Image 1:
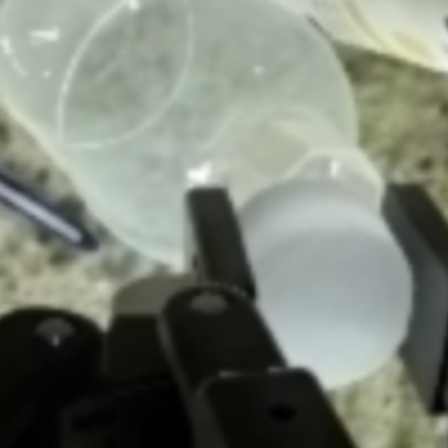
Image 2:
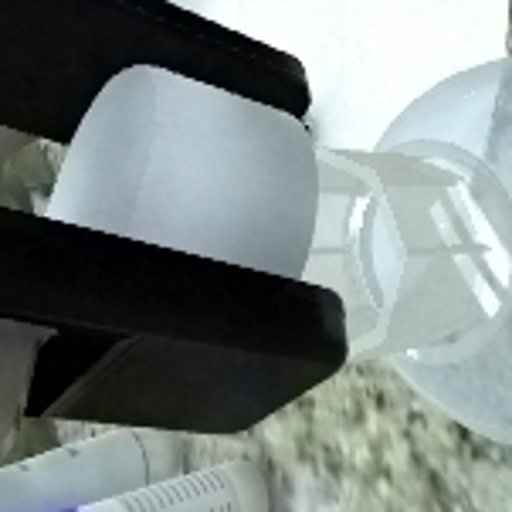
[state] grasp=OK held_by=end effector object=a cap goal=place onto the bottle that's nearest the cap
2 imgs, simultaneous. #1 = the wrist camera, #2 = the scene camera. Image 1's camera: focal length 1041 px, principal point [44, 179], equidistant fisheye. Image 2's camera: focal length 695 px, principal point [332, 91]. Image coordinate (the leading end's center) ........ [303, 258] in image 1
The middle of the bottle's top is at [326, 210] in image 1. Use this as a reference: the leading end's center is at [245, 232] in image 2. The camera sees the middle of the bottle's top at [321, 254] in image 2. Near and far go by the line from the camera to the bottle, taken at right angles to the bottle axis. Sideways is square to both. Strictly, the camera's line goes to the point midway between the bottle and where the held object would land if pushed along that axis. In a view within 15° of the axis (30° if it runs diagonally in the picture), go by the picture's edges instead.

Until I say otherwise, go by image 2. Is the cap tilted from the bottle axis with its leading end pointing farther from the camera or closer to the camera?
Closer
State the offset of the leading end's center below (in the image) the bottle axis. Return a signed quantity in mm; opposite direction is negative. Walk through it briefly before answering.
Leading end at [245, 232], bottle at [321, 254]
Gap along the axis ≈ 4.3 mm
Pushed straight on, it lands at [273, 232]
Its miss has a component of 23.7 px up in the image
Scale that way ≈ 8.93 px/mm
Offset = 23.7 / 8.93 = 2.7 mm
So: -2.7
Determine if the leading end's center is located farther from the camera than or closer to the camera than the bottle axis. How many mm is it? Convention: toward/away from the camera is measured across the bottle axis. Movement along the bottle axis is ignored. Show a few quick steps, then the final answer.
Image 2: leading end at [245, 232], bottle at [321, 254]
Image 1: leading end at [303, 258], bottle at [326, 210]
Let g be the gap along the axis, d the offset away from image 2's camera, and s the offset downward in image 2
s ≈ -2.7 mm
In image 2 it looks 8.6 mm out along the axis: 0.72 g + 0.7 d + 0.02 s = 8.6
In image 1 it looks 8.4 mm across the axis (down is positive): 0.98 d - 0.18 s = 8.4
Solving: g = 4.2 mm, d = 8.1 mm
So: 8.1 mm farther
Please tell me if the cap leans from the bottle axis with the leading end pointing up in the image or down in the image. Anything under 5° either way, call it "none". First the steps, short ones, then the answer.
Leading end at [245, 232]
10 mm back along its center line: [165, 211]
If it were straight, that would be at [169, 233]
The difference has a component of 22.8 px up in the image
At about 9.59 px/mm, that's 22.8 / 9.59 = 2.4 mm
Its rear end leans asin(2.4 / 10) = 14° that way, so its leading end points down in the image
So: Down
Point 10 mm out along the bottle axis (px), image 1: [356, 232]
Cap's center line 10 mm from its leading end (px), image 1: [315, 287]
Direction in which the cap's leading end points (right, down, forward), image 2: [0.80, 0.33, 0.51]
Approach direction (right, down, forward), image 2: [0.71, 0.13, 0.69]
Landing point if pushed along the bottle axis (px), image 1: [291, 248]
